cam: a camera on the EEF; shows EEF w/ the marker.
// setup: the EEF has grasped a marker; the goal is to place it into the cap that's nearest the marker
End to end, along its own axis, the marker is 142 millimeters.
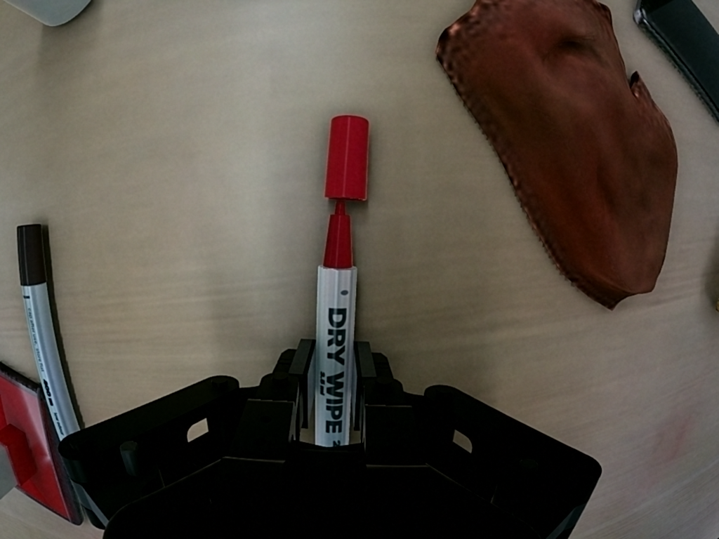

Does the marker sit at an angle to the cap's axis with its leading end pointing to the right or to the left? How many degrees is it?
left, 1°
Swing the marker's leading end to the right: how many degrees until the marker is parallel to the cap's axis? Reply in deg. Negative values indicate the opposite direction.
1
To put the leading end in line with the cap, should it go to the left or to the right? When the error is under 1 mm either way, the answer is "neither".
right
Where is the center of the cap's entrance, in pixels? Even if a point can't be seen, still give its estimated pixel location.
[345, 198]
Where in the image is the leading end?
[340, 201]
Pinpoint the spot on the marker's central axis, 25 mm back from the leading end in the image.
[337, 265]
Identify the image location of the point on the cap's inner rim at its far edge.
[345, 199]
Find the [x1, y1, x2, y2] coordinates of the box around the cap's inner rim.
[327, 197, 363, 200]
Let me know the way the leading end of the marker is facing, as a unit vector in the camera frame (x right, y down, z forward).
[0.05, -0.99, -0.14]
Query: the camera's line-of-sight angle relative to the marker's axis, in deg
88°
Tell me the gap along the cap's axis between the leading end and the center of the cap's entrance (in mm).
1 mm
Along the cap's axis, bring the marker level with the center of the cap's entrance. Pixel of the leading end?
[340, 198]
